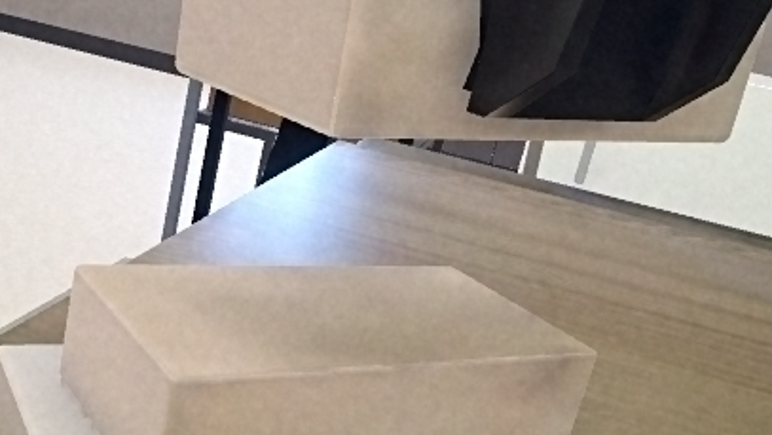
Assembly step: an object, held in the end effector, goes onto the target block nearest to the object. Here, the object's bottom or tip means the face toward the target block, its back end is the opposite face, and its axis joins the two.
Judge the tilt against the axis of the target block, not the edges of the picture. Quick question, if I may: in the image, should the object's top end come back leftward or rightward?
It should come back 3° rightward.
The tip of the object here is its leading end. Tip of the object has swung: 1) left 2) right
2
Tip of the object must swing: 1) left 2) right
1
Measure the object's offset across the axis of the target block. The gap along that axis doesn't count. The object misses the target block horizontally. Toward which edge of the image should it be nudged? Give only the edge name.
left
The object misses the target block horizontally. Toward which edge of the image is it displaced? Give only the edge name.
right
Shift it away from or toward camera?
Toward
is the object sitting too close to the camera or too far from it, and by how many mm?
too far from the camera, 3.6 mm
